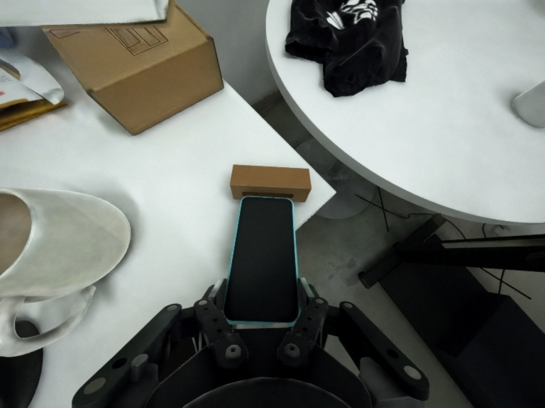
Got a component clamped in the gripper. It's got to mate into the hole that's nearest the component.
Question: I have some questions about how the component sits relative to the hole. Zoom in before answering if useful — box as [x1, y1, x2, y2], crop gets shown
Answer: [150, 160, 350, 360]
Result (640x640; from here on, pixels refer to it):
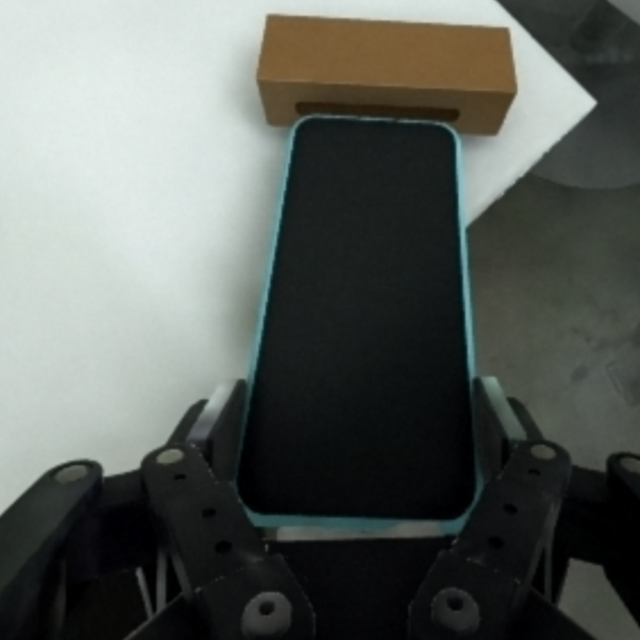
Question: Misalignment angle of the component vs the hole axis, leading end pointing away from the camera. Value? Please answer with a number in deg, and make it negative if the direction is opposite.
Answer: 5.2
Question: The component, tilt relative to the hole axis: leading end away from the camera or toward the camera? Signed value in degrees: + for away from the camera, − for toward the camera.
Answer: 5.2
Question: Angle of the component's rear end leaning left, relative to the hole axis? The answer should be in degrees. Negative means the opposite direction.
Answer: 1.0
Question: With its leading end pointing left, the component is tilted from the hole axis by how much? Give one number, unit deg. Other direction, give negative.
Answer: -1.0
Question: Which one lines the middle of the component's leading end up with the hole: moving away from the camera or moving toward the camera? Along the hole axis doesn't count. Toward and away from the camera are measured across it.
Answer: away
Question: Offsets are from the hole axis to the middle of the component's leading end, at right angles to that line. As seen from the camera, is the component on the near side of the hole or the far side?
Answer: near
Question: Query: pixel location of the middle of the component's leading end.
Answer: (376, 121)
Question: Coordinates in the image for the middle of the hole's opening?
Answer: (378, 112)
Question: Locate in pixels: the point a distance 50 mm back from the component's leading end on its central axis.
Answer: (370, 226)
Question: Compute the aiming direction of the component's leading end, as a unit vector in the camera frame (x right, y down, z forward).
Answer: [0.02, -0.81, 0.59]
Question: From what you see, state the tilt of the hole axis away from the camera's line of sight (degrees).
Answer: 56.2 degrees
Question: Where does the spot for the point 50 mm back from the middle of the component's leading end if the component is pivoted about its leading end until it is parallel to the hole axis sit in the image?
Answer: (373, 231)
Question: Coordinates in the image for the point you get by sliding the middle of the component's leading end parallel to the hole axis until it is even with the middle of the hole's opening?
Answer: (376, 107)
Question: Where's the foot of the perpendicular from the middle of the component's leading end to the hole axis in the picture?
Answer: (377, 126)
